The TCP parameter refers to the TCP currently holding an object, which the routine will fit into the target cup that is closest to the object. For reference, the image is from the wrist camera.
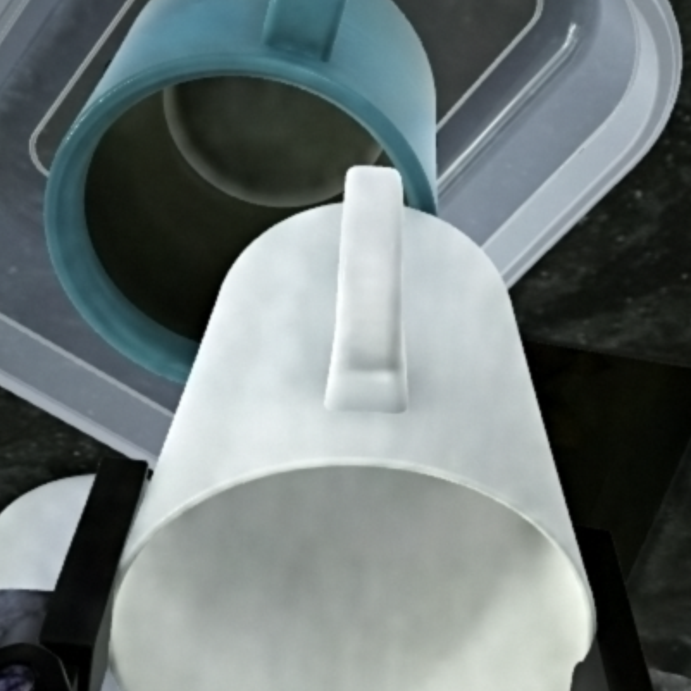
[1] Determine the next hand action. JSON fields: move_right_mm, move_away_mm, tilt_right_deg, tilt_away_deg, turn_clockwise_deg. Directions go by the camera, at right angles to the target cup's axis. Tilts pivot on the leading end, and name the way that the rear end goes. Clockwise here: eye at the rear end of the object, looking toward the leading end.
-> {"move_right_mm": -28.3, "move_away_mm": -17.8, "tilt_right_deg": 0, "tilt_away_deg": 1, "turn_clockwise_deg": 0}
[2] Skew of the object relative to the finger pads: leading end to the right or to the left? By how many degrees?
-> 0°
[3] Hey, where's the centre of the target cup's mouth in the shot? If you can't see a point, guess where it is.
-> (243, 242)
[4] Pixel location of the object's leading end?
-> (365, 332)
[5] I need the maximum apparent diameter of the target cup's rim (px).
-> 366 px
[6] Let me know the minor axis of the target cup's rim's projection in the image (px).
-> 308 px
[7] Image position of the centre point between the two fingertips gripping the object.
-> (358, 499)
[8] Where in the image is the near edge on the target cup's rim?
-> (260, 74)
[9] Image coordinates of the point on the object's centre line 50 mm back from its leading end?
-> (358, 493)
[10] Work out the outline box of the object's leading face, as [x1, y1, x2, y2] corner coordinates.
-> [214, 199, 513, 448]
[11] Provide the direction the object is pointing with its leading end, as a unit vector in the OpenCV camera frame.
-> [-0.03, -0.47, 0.88]
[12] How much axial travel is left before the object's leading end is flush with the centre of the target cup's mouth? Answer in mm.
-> 1.2 mm
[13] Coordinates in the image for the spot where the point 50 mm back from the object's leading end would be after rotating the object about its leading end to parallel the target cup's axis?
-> (358, 495)
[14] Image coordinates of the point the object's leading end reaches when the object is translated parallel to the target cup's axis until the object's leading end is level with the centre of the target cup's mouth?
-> (365, 329)
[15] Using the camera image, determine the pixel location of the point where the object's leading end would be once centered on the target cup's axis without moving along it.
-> (242, 245)
